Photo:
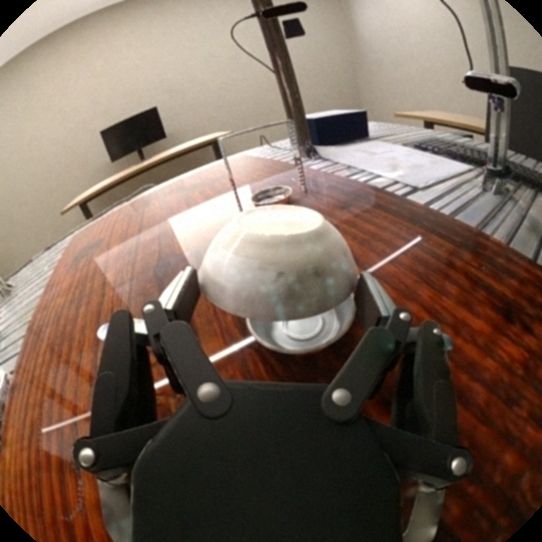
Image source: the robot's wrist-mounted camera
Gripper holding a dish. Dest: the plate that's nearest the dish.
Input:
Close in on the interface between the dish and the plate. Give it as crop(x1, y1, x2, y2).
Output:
crop(110, 130, 410, 430)
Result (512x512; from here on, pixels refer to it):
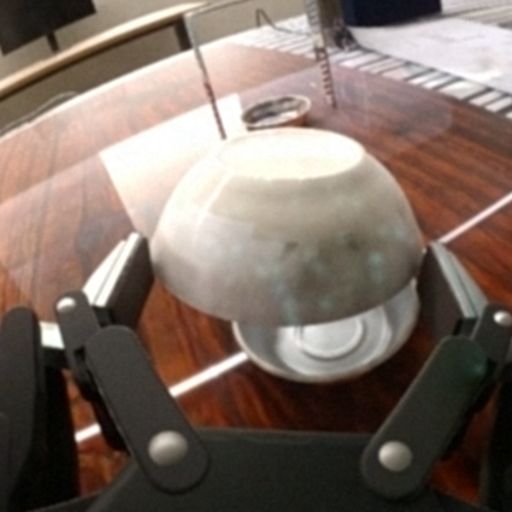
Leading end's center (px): (288, 233)
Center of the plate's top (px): (323, 297)
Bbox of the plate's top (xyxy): [230, 235, 420, 380]
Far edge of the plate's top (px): (308, 238)
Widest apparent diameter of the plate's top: 190 px
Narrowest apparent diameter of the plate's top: 142 px
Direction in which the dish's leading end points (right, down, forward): [0.01, 0.85, 0.52]
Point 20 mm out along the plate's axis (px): (316, 261)
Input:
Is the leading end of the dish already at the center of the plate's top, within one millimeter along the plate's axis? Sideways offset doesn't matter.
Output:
No
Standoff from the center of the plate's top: 29 mm
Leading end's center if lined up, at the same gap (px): (312, 241)
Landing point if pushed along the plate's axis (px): (302, 288)
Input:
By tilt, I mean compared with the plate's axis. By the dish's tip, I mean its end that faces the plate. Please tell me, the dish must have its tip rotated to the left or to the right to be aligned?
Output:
To the right.
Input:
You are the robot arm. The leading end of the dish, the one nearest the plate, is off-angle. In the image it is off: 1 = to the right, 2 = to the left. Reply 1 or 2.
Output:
2
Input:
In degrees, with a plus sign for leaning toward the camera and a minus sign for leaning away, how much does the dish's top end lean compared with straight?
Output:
-6°
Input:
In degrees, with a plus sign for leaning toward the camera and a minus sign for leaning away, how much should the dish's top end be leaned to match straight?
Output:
+6°
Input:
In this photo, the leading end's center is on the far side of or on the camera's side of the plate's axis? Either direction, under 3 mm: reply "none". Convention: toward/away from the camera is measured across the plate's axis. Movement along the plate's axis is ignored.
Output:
Far side
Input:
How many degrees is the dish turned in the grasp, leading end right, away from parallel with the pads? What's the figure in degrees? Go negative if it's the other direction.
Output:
2
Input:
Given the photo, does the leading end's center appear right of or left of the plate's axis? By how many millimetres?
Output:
8 mm left
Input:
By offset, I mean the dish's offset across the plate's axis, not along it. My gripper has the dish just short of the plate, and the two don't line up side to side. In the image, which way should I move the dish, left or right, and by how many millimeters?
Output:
Right, 8 mm
